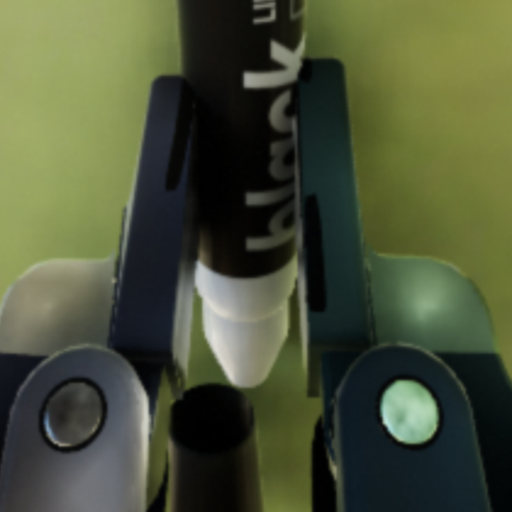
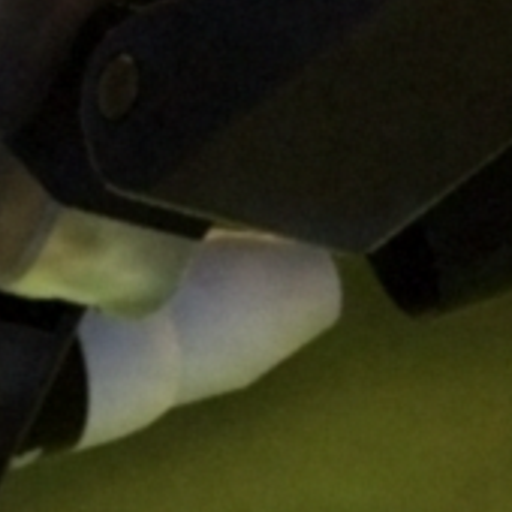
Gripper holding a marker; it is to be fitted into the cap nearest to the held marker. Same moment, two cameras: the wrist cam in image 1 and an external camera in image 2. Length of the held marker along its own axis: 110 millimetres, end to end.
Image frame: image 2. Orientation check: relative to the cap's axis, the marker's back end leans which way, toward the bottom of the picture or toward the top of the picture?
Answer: Up
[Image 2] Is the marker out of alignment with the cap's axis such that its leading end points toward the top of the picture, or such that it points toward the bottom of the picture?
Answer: Down
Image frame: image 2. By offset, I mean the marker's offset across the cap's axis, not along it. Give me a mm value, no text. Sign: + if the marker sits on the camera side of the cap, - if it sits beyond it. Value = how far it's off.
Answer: -8.3
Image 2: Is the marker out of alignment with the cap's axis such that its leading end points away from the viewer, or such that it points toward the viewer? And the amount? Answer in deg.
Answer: Away, 8 deg
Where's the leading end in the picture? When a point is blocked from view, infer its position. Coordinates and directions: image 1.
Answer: (246, 367)
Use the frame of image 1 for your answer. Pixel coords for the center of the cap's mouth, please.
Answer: (211, 417)
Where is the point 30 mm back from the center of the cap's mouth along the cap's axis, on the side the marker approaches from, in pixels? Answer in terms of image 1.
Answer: (208, 256)
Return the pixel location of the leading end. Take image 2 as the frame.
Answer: (317, 282)
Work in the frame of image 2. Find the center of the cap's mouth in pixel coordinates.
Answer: (397, 243)
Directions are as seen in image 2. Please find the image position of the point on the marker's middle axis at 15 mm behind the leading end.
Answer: (172, 321)
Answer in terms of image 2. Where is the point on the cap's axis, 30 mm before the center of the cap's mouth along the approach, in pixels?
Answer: (103, 375)
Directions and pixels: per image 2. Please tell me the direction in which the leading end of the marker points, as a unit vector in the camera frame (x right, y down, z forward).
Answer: [0.87, -0.26, 0.42]
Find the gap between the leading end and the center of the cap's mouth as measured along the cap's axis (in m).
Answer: 0.0051 m
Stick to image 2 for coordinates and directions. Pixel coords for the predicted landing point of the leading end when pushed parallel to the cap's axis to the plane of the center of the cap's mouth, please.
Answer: (366, 260)
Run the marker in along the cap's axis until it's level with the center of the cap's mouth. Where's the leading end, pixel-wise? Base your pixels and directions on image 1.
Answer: (246, 392)
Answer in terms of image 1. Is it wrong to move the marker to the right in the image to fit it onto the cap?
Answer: Yes
